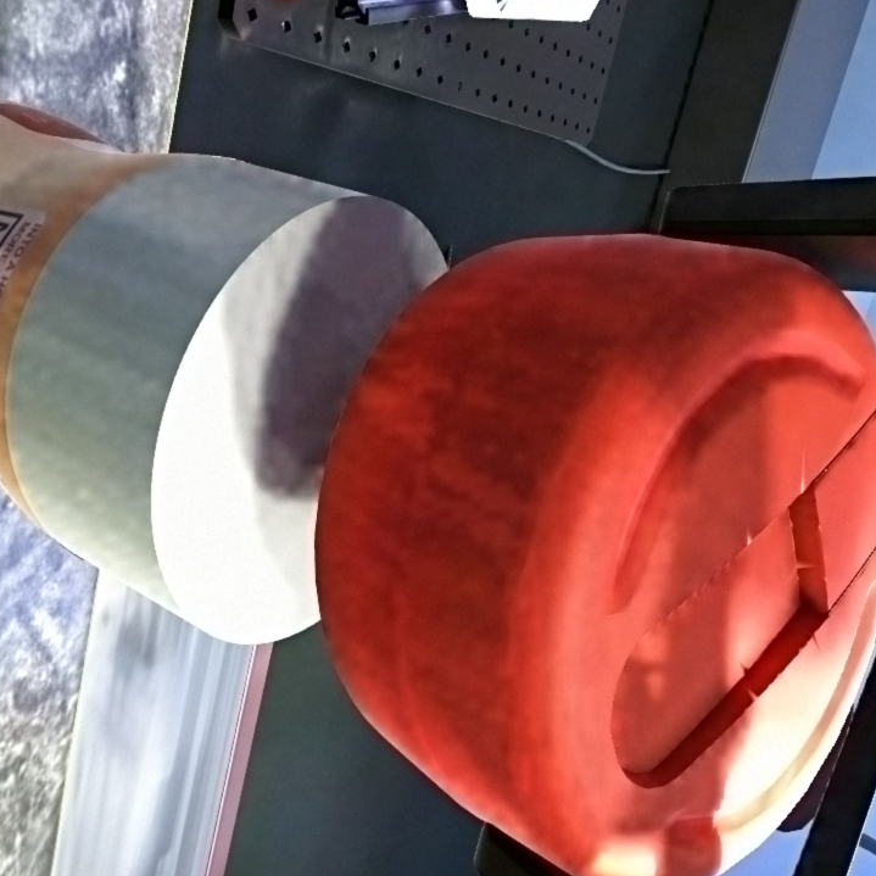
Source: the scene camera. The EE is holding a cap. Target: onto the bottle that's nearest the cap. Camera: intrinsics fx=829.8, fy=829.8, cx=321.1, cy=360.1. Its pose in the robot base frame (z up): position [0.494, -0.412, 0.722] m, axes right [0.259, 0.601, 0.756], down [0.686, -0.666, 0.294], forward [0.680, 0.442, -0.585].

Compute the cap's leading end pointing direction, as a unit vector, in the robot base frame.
[0.32, 0.12, -0.94]
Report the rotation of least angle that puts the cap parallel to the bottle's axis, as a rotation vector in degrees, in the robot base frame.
[-7, 19, 0]
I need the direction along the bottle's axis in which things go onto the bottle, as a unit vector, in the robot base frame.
[0.00, 0.00, -1.00]
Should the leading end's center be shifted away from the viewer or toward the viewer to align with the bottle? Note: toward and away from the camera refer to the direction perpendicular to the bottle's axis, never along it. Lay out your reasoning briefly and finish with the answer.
Leading end at [533, 507], bottle at [337, 428]
Gap along the axis ≈ 25.6 mm
Pushed straight on, it lands at [385, 442]
Its miss has a component of 49.4 px away from the viewer
Scale that way ≈ 3.47 px/mm
Offset = 49.4 / 3.47 = 14.2 mm
So: toward
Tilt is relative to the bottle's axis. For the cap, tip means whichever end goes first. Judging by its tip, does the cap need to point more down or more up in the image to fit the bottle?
up
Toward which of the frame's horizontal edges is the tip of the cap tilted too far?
Toward the bottom edge
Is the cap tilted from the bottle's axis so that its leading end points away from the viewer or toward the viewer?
away
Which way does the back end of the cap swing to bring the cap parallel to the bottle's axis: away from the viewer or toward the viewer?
away
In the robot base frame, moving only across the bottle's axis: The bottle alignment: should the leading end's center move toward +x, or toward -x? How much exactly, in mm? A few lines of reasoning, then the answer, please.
Move toward the bottom of the picture ≈ 0.8 mm, along [0.48, -0.88, 0.00]
Move away from the viewer ≈ -14.2 mm, along [0.88, 0.48, 0.00]
x: 0.8 × 0.48 + -14.2 × 0.88 = -12.1 mm
So: 12.1 mm -x
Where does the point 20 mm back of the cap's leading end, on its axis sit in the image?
[662, 555]
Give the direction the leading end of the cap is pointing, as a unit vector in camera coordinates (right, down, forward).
[-0.56, -0.13, 0.82]
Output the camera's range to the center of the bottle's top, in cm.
11.9 cm
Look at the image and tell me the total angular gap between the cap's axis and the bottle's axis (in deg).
20
